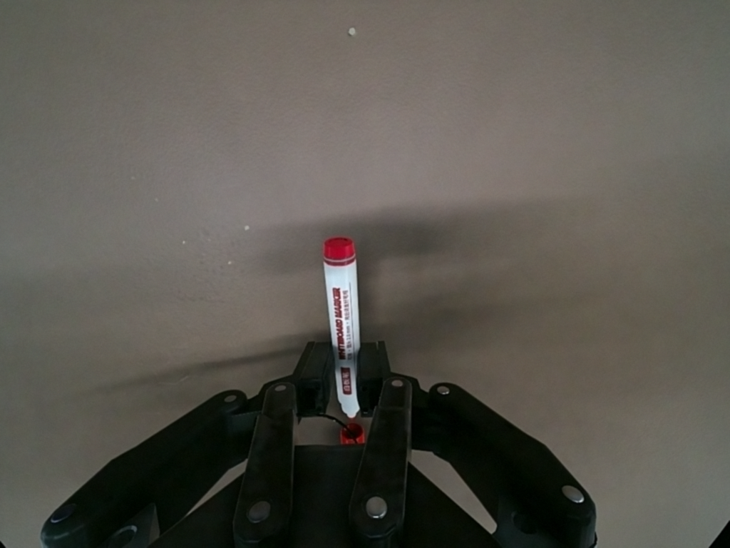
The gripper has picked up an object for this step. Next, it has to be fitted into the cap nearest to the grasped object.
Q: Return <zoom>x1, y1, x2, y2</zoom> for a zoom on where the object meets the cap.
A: <zoom>310, 370, 410, 470</zoom>
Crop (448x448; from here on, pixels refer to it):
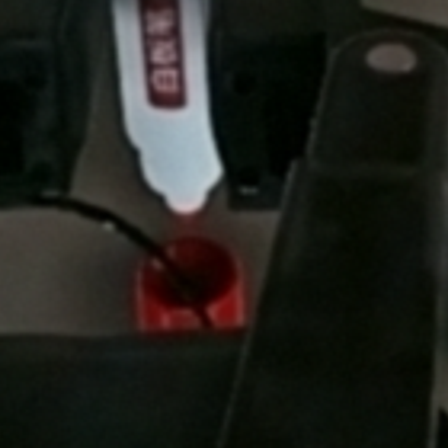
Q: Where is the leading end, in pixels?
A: [187, 217]
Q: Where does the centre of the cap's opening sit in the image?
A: [189, 272]
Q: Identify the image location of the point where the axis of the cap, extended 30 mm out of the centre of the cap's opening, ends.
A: [183, 110]
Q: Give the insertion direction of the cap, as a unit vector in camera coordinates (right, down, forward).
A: [0.02, 0.98, 0.22]
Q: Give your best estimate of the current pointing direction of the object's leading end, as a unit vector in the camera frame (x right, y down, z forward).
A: [0.03, 0.88, 0.47]
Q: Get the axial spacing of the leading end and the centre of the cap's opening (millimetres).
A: 9.1 mm
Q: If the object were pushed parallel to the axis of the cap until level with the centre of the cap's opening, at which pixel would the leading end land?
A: [189, 265]
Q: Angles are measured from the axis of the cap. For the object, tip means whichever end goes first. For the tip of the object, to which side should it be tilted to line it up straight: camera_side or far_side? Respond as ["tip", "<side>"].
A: ["tip", "camera_side"]
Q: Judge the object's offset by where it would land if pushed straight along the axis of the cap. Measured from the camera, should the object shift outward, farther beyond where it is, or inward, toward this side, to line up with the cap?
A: Inward
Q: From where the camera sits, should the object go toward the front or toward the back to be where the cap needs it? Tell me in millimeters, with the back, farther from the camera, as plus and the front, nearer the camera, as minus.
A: -1.5 mm
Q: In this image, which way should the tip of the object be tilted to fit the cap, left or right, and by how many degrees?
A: Left, 1.5 degrees
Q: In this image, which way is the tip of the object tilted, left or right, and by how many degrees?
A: Right, 1.5 degrees
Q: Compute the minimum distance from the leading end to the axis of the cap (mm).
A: 1.5 mm
